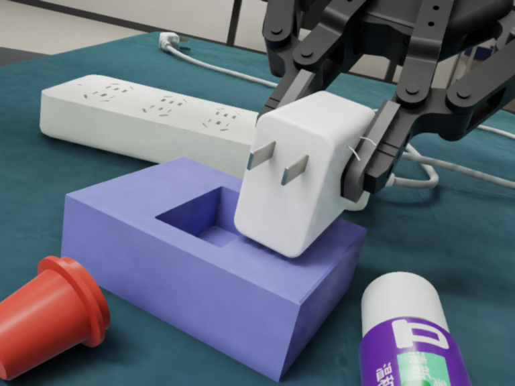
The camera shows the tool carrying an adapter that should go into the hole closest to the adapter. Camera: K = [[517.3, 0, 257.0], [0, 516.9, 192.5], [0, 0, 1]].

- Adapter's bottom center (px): (291, 221)
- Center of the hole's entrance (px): (221, 212)
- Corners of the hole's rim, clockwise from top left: (153, 217), (222, 185), (279, 209), (220, 248)
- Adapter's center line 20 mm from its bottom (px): (304, 179)
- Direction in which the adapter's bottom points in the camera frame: [-0.22, 0.86, 0.46]
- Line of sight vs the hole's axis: 65°
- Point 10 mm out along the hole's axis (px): (225, 191)
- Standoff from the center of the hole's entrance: 4.8 mm
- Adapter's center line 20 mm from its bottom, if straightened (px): (303, 177)
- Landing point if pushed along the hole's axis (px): (288, 231)
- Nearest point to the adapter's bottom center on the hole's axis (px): (223, 202)

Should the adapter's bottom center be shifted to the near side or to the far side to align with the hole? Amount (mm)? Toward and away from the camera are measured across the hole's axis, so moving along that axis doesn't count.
3.2 mm to the far side

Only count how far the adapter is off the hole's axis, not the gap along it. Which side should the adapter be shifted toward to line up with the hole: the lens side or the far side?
the far side

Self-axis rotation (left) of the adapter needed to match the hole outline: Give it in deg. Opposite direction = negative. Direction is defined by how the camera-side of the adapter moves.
0

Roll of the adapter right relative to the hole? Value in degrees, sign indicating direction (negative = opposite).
0

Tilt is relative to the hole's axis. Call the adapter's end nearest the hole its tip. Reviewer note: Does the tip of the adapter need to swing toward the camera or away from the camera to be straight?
The tip needs to swing 5° toward the camera.

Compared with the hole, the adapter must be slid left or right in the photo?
Left
